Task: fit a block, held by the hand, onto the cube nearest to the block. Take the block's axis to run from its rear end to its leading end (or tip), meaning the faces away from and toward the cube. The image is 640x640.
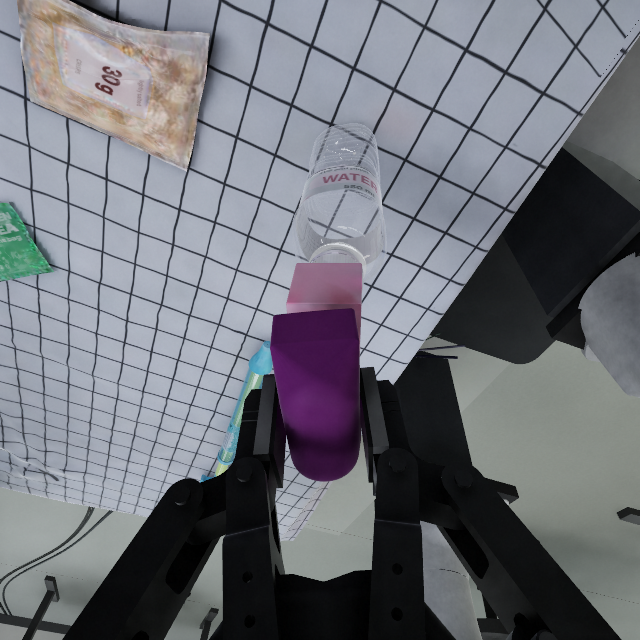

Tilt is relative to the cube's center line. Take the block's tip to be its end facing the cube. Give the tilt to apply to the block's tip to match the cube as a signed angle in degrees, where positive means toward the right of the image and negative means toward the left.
+6°

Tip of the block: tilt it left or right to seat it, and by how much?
Right by 6°

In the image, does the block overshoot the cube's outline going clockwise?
No.

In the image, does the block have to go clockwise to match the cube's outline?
Yes.
